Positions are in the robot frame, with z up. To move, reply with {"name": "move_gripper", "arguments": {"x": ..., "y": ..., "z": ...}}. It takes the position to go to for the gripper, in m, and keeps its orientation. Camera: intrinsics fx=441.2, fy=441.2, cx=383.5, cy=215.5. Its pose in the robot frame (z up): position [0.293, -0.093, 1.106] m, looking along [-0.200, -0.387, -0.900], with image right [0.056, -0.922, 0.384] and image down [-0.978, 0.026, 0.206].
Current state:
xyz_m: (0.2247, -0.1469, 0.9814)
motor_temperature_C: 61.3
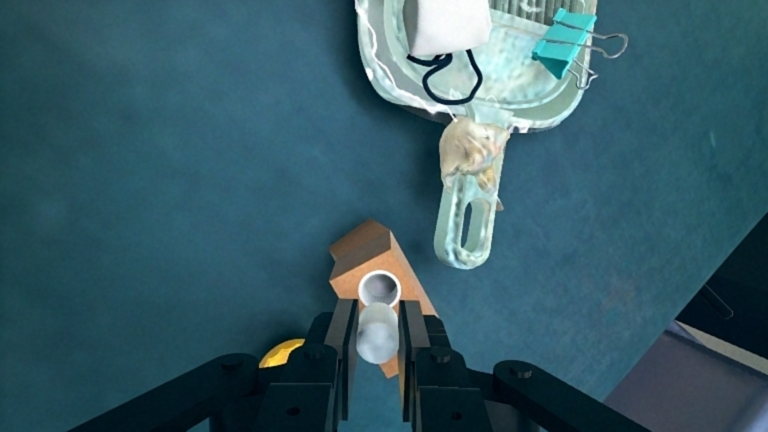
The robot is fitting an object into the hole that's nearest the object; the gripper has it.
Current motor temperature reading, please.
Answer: 61.3 C

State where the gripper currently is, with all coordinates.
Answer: (0.2247, -0.1469, 0.9814)

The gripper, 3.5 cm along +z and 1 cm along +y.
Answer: {"name": "move_gripper", "arguments": {"x": 0.2247, "y": -0.1369, "z": 1.0164}}

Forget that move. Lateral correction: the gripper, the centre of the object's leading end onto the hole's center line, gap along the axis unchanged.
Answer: {"name": "move_gripper", "arguments": {"x": 0.2263, "y": -0.1471, "z": 0.9815}}
